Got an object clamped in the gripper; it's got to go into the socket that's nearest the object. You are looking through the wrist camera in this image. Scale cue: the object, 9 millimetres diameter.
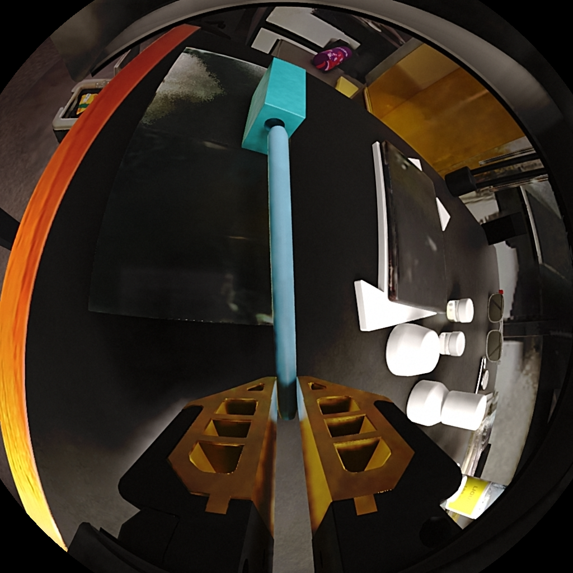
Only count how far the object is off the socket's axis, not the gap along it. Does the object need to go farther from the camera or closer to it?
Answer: Farther from the camera, by 6 mm.
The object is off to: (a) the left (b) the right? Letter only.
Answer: b
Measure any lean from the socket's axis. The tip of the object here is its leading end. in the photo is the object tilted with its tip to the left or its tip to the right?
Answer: left
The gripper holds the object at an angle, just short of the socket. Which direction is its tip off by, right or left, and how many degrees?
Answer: Left, 6 degrees
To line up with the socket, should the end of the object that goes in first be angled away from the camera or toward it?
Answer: away
